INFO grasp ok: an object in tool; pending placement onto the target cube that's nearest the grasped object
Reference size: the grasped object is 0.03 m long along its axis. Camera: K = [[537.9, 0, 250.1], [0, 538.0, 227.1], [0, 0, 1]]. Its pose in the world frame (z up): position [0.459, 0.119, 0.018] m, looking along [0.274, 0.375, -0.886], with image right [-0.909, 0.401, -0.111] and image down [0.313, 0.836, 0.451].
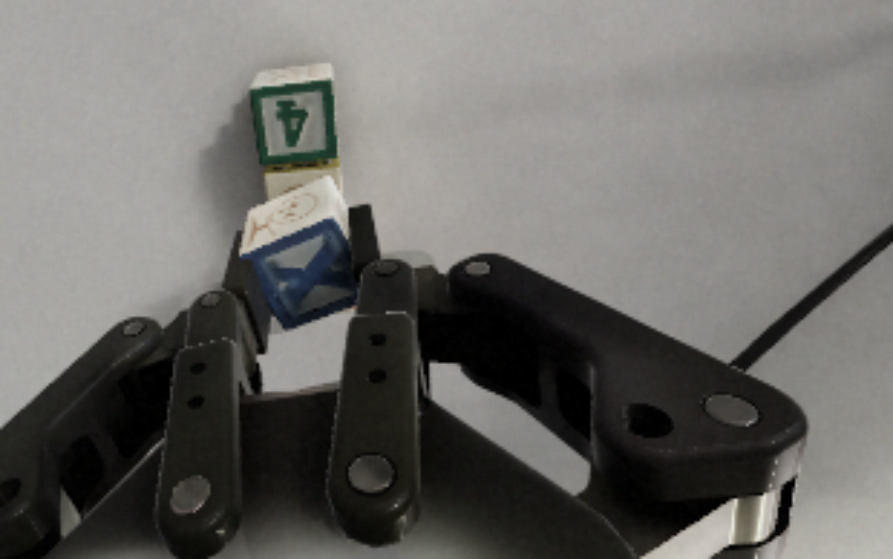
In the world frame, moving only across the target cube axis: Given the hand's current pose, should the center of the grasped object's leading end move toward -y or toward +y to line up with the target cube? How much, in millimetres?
1 mm -y

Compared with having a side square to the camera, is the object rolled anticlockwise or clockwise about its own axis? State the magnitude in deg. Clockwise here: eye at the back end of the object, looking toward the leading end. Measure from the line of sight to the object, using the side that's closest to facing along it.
27° anticlockwise

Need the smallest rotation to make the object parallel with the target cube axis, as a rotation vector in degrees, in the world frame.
[1, 0, 0]

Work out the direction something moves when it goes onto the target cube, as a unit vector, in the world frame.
[0.00, 0.00, -1.00]

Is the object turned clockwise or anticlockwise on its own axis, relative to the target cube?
Anticlockwise

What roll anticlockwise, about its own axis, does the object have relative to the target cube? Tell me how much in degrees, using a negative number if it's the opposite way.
20

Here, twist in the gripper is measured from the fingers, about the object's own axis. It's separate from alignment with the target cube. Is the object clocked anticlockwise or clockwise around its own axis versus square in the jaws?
Anticlockwise

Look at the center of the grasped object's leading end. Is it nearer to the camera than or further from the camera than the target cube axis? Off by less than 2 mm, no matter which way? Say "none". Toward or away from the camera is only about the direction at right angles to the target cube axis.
none

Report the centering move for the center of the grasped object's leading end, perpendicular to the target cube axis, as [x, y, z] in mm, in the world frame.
[2.1, -1.0, 0.0]
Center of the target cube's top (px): [303, 189]
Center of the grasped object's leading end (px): [307, 228]
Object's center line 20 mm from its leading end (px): [307, 259]
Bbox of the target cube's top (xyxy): [261, 165, 343, 211]
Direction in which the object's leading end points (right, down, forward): [0.10, -0.46, 0.88]

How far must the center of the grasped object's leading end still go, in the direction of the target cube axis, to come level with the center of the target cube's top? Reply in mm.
Hard to tell at this size: about 29 to 51 mm. A closer look would settle it.
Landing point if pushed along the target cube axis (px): [309, 189]
